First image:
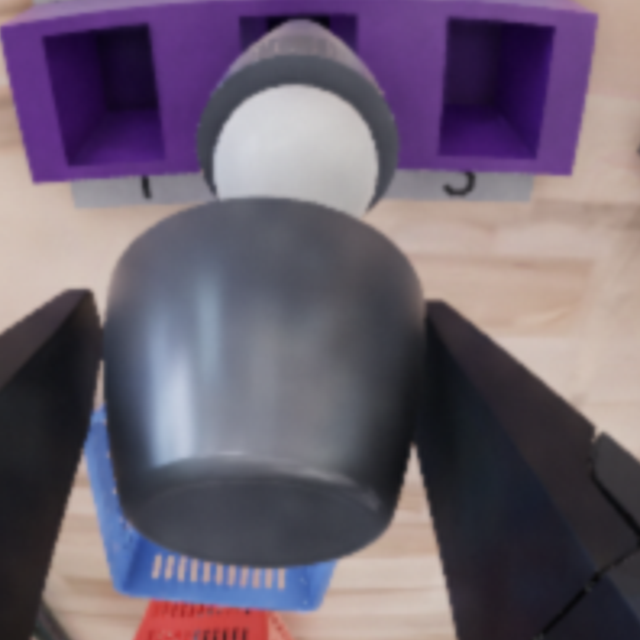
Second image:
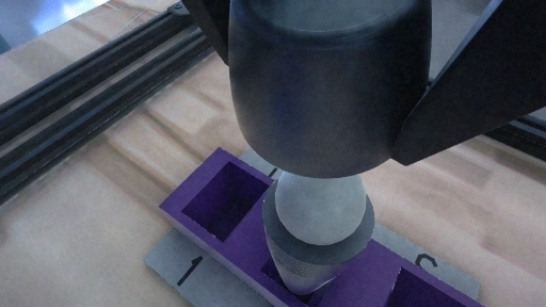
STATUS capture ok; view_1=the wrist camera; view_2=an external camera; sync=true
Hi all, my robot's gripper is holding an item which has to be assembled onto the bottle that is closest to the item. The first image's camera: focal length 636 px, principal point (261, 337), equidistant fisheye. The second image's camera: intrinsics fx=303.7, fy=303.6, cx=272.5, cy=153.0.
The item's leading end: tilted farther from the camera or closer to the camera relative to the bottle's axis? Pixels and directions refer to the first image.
closer

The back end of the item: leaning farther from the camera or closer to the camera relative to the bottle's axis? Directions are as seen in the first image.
farther
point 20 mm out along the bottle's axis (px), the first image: (294, 266)
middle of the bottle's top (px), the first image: (295, 205)

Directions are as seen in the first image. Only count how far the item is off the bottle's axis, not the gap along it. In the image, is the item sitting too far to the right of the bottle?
No

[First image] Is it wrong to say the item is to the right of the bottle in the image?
Yes
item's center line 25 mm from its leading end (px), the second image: (325, 7)
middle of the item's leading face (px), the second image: (323, 95)
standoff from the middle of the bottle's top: 33.1 mm
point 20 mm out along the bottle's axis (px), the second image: (332, 135)
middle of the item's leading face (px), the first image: (265, 320)
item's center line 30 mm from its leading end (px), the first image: (257, 520)
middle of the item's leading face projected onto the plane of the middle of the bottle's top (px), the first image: (272, 207)
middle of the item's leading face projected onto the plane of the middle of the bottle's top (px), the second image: (313, 168)
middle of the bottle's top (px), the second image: (324, 174)

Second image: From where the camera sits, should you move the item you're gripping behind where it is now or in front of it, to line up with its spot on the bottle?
In front

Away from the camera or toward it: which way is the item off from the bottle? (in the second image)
away
